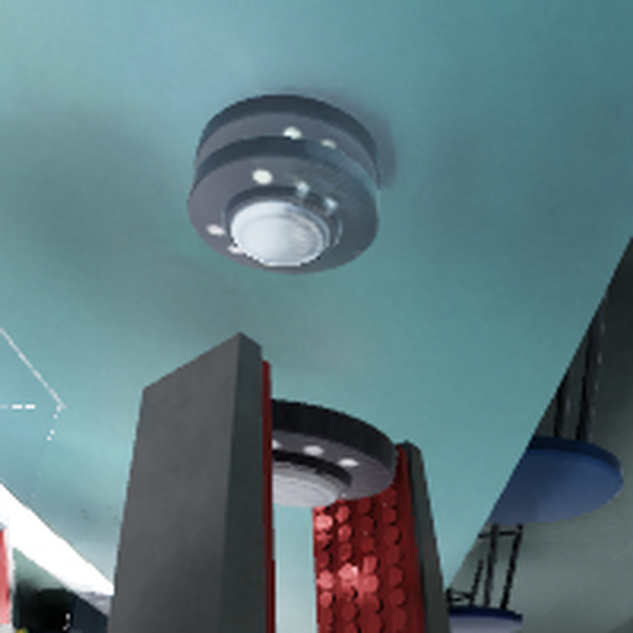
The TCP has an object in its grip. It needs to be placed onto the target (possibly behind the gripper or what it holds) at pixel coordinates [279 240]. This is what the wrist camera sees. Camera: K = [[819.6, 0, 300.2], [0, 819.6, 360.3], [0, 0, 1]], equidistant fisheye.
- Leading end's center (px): (294, 440)
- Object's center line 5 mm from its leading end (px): (289, 466)
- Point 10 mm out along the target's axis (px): (273, 285)
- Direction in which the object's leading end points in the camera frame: [0.15, -0.89, 0.42]
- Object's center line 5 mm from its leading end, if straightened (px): (291, 466)
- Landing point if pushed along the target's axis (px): (311, 275)

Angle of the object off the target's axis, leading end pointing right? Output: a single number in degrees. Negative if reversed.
3

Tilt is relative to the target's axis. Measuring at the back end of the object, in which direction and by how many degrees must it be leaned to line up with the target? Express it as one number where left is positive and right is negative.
-3°

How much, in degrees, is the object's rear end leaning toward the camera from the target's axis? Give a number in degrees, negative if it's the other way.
-3

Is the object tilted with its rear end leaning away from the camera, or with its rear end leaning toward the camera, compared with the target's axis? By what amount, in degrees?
Away, 3 degrees

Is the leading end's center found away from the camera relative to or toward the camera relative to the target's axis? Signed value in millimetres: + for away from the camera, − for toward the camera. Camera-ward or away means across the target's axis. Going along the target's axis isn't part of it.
10

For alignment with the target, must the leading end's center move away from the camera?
No
